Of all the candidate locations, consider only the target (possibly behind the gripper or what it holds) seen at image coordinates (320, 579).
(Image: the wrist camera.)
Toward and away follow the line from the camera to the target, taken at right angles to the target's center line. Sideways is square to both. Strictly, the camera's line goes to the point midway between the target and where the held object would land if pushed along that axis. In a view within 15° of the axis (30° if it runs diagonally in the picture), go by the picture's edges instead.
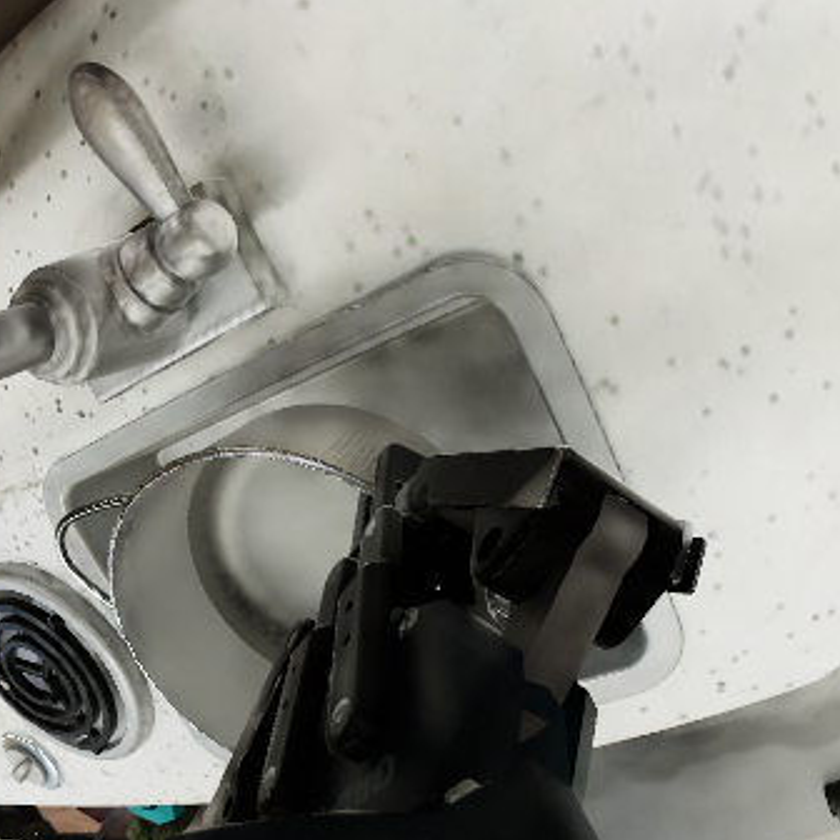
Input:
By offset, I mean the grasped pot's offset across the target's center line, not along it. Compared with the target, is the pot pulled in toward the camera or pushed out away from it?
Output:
Pulled in
